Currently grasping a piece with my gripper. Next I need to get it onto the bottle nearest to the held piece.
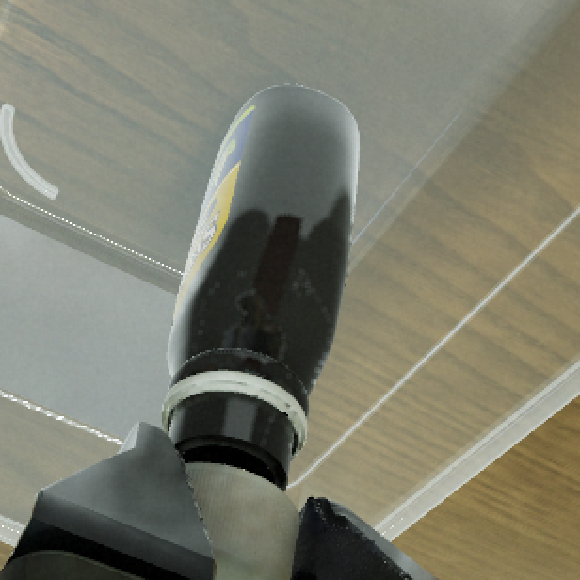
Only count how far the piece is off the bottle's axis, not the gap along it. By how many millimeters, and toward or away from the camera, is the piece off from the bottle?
2.9 mm toward the camera.
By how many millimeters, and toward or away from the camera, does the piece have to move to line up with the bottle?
2.9 mm away from the camera.
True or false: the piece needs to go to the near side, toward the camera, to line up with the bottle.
False
